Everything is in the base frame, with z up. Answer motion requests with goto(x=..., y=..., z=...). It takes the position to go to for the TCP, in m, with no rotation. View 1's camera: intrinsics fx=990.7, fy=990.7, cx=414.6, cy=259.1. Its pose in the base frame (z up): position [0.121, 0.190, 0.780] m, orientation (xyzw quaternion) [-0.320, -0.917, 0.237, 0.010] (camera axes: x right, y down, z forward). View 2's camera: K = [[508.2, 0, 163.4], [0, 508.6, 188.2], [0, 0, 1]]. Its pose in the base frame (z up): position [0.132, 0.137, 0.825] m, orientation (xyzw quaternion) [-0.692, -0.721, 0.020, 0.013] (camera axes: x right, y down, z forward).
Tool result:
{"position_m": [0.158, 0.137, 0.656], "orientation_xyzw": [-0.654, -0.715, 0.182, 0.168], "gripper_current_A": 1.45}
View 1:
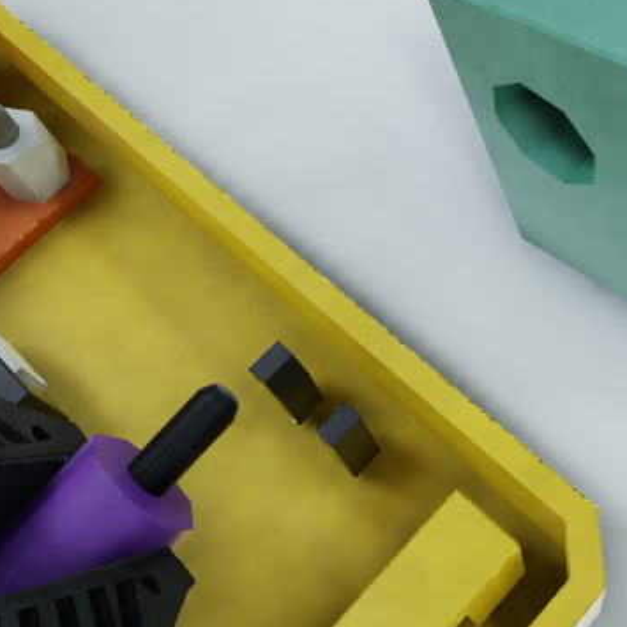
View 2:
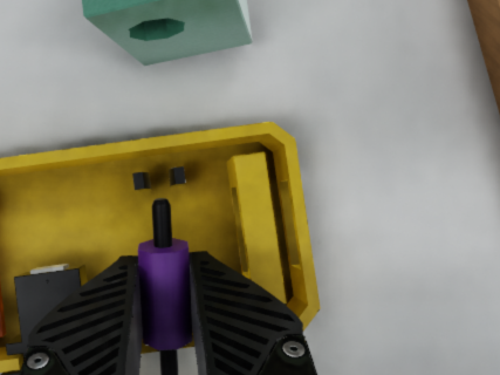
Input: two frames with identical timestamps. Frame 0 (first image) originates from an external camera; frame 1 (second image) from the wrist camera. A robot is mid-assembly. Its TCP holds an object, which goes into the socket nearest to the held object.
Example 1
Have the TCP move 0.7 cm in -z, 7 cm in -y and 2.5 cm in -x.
goto(x=0.133, y=0.067, z=0.649)

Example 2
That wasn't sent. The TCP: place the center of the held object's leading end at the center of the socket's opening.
goto(x=0.104, y=0.133, z=0.656)
